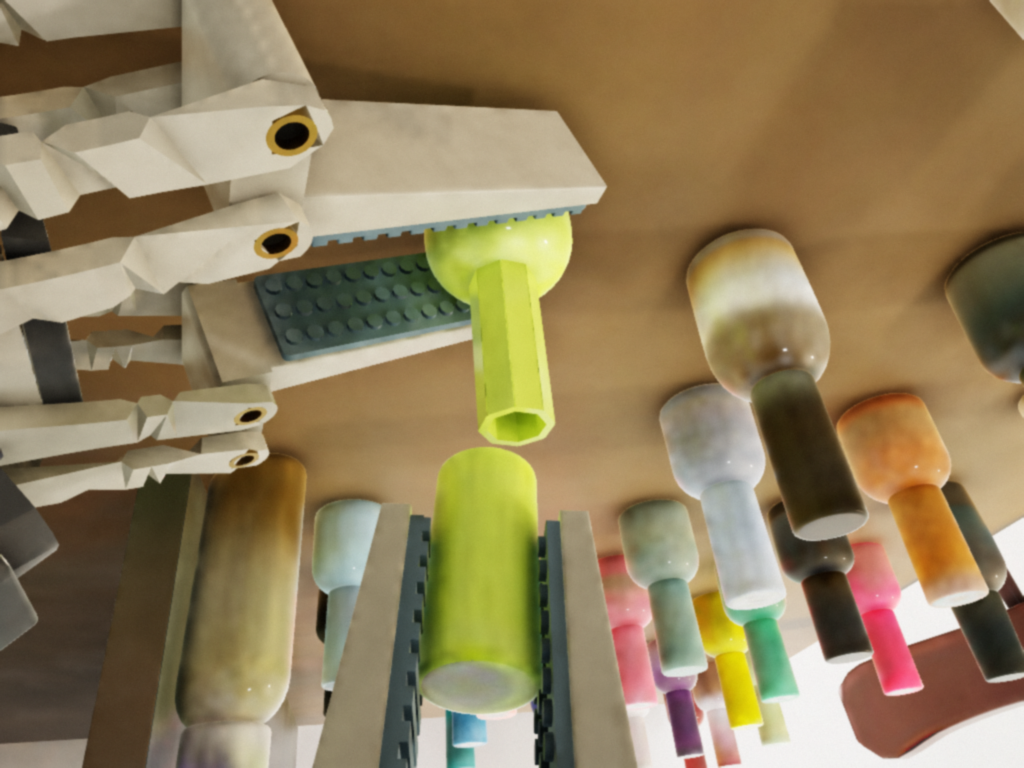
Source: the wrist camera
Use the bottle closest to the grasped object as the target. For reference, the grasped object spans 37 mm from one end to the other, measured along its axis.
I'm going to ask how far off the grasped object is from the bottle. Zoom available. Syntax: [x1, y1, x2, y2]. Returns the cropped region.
[340, 348, 760, 768]
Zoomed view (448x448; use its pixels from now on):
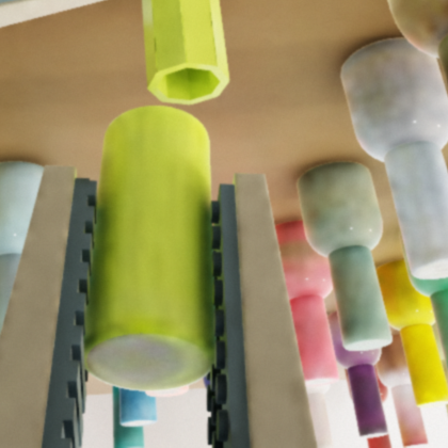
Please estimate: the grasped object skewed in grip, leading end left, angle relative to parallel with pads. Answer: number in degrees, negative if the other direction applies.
0
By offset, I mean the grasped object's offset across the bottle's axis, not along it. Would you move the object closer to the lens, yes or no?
Yes
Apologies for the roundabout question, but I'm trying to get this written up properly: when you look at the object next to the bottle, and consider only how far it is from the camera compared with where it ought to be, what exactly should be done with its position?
Move it closer to the camera
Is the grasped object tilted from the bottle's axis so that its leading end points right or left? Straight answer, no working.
right
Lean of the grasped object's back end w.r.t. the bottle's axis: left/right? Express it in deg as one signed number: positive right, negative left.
-5
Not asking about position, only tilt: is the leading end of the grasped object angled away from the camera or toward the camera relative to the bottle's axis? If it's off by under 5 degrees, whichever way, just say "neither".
away
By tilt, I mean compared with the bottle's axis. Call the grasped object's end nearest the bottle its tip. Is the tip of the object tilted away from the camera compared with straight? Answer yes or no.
yes
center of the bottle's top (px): x=188, y=84
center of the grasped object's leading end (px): x=156, y=138
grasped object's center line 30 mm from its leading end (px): x=149, y=313
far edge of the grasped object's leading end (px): x=159, y=171
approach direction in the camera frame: [-0.09, -0.82, 0.57]
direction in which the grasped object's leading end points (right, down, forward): [0.01, -0.67, 0.74]
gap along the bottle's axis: 5.8 mm
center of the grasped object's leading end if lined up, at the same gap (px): x=192, y=116
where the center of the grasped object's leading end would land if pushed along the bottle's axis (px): x=154, y=107
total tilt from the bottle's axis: 14 degrees
